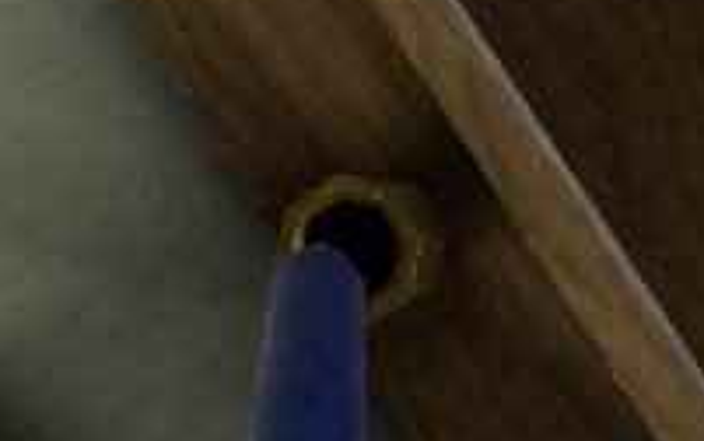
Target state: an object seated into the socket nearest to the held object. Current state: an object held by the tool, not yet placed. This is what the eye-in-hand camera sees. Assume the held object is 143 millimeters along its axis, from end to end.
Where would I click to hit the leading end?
(319, 251)

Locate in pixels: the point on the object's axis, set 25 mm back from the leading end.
(314, 319)

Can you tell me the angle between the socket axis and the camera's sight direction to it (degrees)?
9

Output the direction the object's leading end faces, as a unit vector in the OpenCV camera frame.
[0.01, -0.18, 0.98]

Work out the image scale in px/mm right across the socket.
8.3

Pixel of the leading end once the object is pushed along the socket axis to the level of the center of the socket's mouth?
(320, 251)

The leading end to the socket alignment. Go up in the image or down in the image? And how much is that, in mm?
0.1 mm up

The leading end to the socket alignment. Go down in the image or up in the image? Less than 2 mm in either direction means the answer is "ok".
ok

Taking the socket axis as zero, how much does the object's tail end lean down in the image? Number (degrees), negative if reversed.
+14

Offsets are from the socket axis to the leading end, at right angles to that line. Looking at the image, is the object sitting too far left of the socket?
Yes

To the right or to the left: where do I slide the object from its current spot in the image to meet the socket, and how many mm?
To the right, 3.4 mm

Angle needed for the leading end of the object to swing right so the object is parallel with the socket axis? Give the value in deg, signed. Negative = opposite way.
+8

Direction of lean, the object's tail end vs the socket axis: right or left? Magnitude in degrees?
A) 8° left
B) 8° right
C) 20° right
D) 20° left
B
